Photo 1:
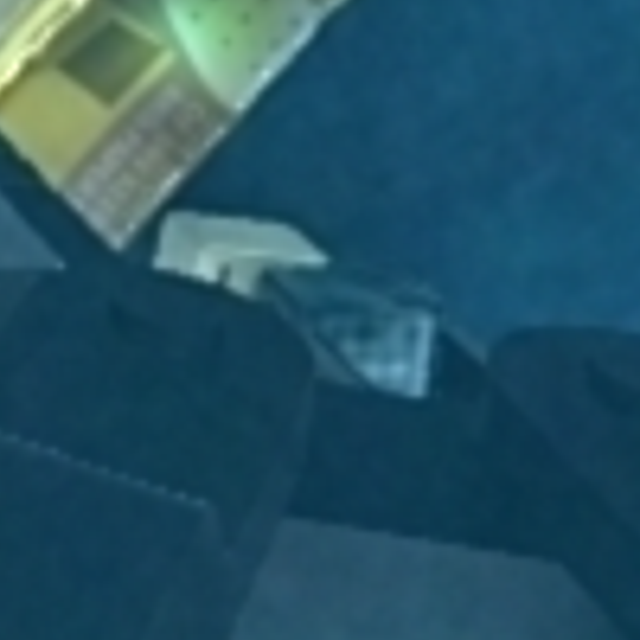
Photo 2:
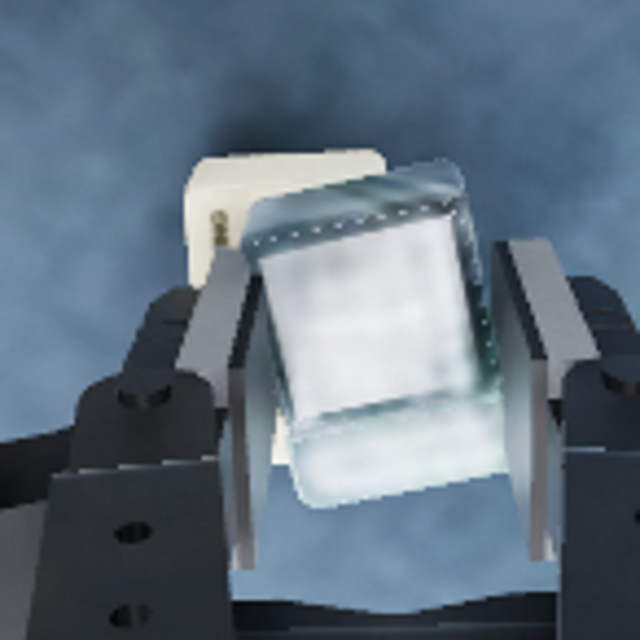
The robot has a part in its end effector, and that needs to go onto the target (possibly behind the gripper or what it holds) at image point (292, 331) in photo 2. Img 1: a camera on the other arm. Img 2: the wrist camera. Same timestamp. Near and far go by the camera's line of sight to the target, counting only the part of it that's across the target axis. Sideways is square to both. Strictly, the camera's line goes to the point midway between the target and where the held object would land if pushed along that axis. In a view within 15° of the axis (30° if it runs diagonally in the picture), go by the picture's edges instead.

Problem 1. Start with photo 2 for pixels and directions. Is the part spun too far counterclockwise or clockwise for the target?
Counterclockwise
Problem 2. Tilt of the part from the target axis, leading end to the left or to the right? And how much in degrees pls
Right, 1°
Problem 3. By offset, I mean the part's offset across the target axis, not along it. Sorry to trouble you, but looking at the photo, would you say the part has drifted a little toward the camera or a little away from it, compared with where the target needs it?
toward
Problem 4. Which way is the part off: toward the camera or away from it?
Toward the camera, 4.8 mm.
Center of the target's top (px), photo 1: (248, 351)
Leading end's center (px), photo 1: (320, 346)
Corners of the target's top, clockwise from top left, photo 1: (207, 248), (337, 263), (289, 451), (161, 437)
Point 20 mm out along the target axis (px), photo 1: (309, 411)
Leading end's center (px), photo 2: (381, 305)
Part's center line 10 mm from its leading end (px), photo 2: (382, 337)
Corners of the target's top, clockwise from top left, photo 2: (182, 190), (384, 181), (396, 462), (206, 471)
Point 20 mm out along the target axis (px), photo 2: (286, 400)
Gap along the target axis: 2.7 mm
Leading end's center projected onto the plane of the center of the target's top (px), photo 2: (380, 297)
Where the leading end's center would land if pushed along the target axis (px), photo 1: (312, 338)
